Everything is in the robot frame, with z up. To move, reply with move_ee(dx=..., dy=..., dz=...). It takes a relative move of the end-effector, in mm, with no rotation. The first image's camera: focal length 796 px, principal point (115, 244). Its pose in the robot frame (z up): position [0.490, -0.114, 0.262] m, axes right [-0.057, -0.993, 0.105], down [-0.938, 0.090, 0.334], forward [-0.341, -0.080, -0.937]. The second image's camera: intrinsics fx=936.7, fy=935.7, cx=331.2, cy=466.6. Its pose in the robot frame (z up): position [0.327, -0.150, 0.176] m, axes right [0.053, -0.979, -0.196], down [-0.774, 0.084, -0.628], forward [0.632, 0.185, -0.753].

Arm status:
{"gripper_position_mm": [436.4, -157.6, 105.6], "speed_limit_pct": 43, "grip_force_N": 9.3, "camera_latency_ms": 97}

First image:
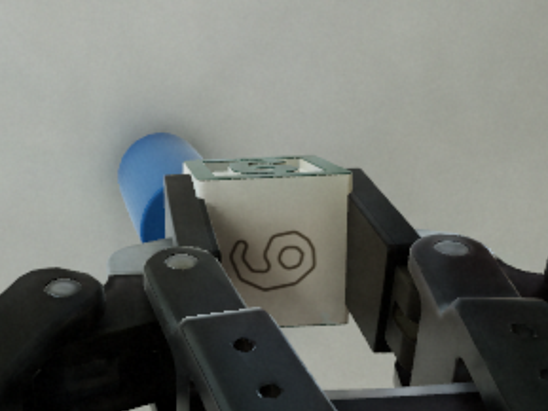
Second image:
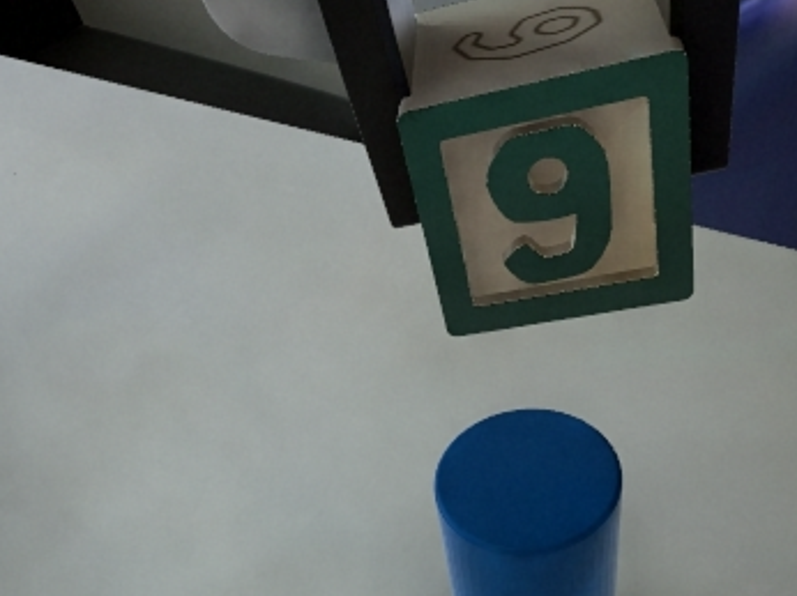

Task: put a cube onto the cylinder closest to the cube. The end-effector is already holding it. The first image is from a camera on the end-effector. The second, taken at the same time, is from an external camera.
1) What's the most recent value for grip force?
9.3 N

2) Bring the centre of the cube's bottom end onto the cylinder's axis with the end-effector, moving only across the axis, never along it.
move_ee(dx=-11.5, dy=6.6, dz=0.0)
